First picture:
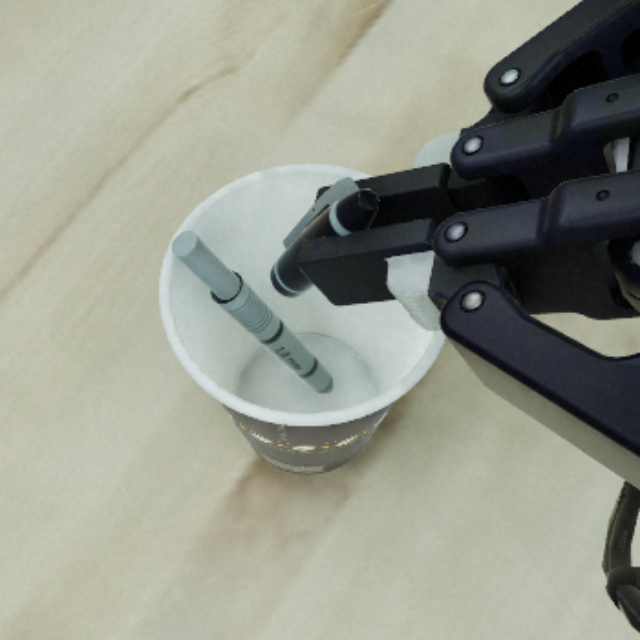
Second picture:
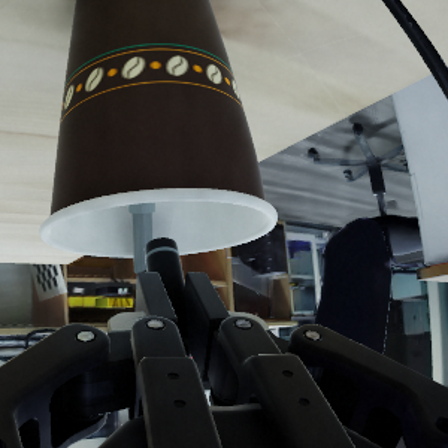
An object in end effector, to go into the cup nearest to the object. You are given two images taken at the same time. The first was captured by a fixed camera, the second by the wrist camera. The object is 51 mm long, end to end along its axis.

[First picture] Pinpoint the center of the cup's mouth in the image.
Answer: [304, 284]
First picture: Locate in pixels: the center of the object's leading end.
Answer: [289, 278]
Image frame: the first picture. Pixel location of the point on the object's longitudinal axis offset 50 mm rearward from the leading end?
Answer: [367, 200]
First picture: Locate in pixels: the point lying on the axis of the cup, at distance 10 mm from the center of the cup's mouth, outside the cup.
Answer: [304, 267]
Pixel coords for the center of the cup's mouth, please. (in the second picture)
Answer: [159, 234]
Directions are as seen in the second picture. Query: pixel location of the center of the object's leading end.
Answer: [160, 247]
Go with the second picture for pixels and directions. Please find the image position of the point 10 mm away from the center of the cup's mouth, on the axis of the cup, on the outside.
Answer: [161, 261]
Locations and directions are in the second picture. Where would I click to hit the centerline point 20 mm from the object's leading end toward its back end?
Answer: [167, 292]
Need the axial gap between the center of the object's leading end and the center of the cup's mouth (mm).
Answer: 3.8 mm
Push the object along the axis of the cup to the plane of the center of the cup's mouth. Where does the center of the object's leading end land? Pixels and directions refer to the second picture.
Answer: [160, 237]
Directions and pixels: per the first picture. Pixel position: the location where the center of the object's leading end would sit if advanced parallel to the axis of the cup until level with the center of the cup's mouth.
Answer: [290, 284]
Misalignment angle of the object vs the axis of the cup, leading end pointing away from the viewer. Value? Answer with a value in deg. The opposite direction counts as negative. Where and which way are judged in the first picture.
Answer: 7
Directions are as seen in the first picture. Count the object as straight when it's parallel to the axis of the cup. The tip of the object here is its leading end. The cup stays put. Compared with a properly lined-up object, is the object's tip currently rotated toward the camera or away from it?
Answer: The tip is rotated 7° away from the camera.
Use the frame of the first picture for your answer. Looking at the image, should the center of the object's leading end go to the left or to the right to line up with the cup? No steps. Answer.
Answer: Right
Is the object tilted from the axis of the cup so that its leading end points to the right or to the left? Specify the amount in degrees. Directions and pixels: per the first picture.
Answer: Left, 23 degrees
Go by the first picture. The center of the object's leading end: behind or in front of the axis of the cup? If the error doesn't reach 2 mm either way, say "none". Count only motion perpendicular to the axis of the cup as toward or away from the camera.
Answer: none
